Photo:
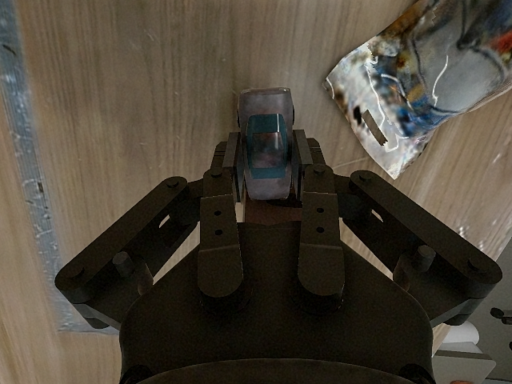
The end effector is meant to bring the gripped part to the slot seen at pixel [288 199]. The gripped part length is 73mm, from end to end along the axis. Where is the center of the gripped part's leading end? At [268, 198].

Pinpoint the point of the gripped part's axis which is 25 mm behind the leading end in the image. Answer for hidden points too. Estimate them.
[267, 167]

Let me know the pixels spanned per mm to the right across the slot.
1.5

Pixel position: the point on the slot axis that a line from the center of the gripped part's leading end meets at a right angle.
[288, 198]

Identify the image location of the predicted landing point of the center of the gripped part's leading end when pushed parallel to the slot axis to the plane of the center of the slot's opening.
[268, 200]

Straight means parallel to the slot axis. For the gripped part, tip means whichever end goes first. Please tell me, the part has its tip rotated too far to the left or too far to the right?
Too far to the right.

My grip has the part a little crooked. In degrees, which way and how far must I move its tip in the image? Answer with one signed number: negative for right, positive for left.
9°

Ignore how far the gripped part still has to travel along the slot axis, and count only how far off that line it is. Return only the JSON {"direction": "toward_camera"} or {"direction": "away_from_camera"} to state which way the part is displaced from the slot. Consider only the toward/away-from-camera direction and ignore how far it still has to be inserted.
{"direction": "toward_camera"}

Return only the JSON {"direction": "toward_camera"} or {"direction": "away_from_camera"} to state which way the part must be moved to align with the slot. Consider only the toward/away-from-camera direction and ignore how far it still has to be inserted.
{"direction": "away_from_camera"}
